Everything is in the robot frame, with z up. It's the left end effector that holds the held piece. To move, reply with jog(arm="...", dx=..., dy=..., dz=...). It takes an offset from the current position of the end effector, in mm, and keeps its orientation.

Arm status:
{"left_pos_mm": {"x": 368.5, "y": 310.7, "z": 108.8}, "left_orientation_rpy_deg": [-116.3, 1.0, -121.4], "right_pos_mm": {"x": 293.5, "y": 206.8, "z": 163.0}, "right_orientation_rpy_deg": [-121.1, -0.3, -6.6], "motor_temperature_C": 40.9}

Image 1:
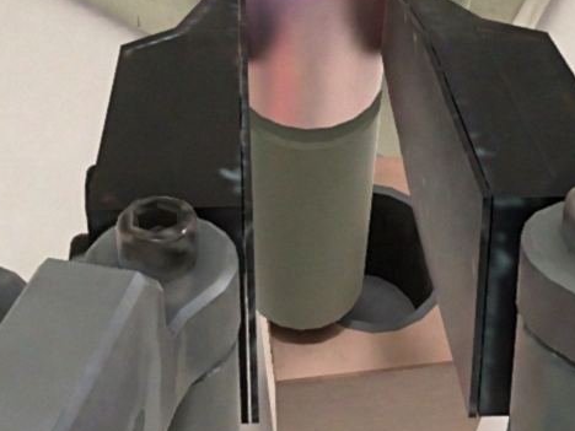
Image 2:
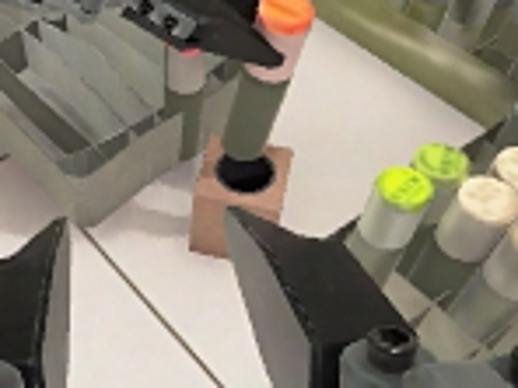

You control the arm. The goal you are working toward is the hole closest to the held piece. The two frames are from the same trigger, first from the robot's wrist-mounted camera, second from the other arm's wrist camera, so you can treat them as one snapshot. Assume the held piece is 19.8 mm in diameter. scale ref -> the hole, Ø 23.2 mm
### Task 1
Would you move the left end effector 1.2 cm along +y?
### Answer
jog(arm="left", dx=0.0, dy=12.0, dz=0.0)
